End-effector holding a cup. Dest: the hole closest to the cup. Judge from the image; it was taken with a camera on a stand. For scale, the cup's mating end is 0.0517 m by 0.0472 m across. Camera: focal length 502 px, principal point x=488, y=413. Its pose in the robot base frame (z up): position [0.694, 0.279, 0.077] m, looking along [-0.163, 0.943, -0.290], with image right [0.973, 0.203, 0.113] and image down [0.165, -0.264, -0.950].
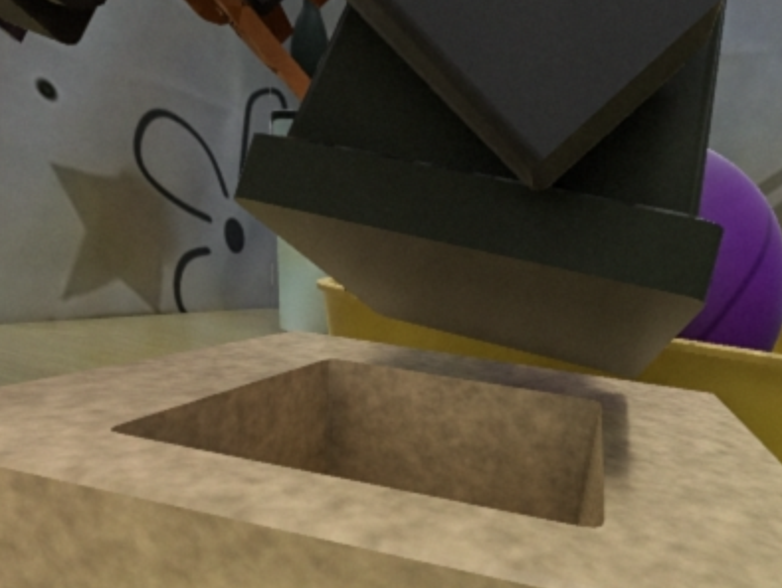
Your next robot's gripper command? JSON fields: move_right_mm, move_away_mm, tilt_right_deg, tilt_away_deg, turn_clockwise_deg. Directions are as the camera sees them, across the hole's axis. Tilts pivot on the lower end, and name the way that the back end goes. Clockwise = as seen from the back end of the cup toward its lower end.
{"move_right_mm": -8.4, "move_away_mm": -6.3, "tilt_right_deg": -11, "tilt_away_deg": -19, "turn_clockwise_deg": 0}
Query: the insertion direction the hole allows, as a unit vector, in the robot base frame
[0.00, 0.00, -1.00]
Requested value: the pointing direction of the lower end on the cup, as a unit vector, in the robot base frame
[-0.10, -0.35, -0.93]
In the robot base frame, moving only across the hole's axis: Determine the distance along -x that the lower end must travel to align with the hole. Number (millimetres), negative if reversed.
+6
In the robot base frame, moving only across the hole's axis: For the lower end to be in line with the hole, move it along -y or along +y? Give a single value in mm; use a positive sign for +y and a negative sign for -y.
-8
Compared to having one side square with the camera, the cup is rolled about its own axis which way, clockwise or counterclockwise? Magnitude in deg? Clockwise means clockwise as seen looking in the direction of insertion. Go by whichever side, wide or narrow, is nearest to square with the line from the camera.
12.7 deg clockwise
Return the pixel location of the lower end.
x=483, y=310
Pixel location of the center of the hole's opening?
x=415, y=411
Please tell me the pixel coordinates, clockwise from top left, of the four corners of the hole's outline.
x=101, y=430, x=330, y=357, x=601, y=401, x=605, y=531
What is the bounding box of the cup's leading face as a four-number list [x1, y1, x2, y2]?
[225, 194, 710, 379]
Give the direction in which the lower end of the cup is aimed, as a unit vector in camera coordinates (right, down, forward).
[-0.27, 0.96, -0.05]
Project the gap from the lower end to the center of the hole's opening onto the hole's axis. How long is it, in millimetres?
14 mm
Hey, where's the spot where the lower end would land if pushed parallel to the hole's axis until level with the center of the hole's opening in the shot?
x=473, y=404
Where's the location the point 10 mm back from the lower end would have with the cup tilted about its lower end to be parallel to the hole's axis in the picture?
x=491, y=239
